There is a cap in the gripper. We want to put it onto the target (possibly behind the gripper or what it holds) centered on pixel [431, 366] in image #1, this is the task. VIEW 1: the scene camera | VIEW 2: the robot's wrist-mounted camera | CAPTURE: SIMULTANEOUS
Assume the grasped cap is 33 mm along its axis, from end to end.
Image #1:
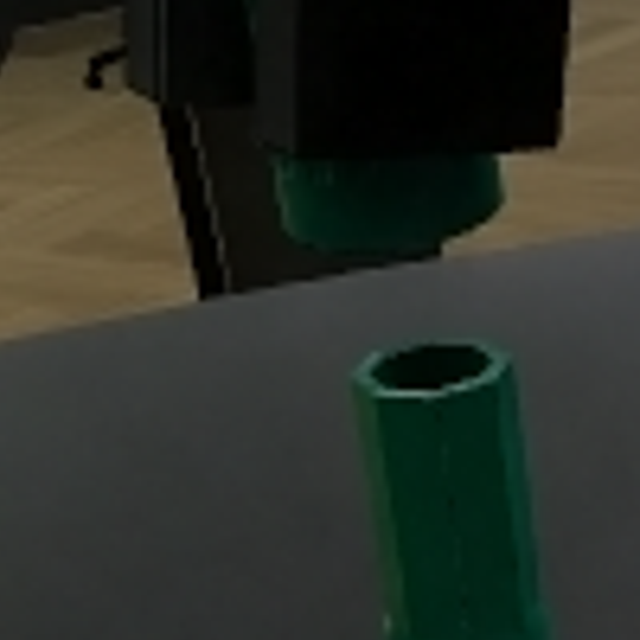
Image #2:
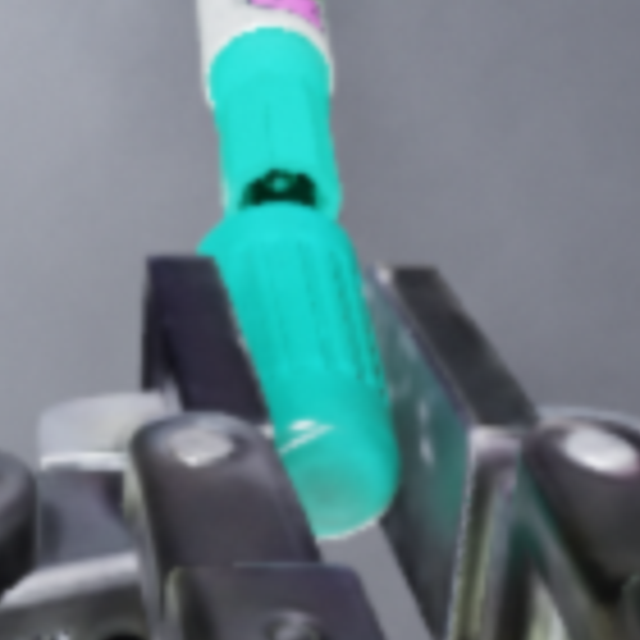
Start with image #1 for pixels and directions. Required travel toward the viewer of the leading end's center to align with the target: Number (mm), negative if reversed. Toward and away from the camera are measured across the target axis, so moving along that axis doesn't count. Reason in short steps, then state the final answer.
Image #1: leading end at (392, 210), target at (431, 366)
Image #2: leading end at (272, 270), target at (282, 207)
Let g be the gap along the axis, d the offset away from image #1's camera, and s the offset to the right in image #1
s ≈ -1.0 mm
In image #1 it looks 12.3 mm out along the axis: 0.93 g + 0.36 d = 12.3
In image #2 it looks -1.8 mm across the axis (right is positive): -0.76 d + 0.65 s = -1.8
Solving: g = 12.6 mm, d = 1.5 mm
Final answer: 1.5

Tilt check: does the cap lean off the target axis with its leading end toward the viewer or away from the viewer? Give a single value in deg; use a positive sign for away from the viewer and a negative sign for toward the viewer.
5
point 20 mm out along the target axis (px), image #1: (390, 122)
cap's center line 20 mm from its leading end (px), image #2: (299, 395)
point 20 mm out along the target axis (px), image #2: (293, 309)
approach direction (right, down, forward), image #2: [0.11, -0.45, 0.89]
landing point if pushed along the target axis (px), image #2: (266, 207)
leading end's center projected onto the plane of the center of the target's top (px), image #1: (417, 362)

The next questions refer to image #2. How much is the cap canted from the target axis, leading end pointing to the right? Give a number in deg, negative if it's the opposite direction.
-4

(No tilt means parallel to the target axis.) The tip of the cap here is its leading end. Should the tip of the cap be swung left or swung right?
It should be swung right.
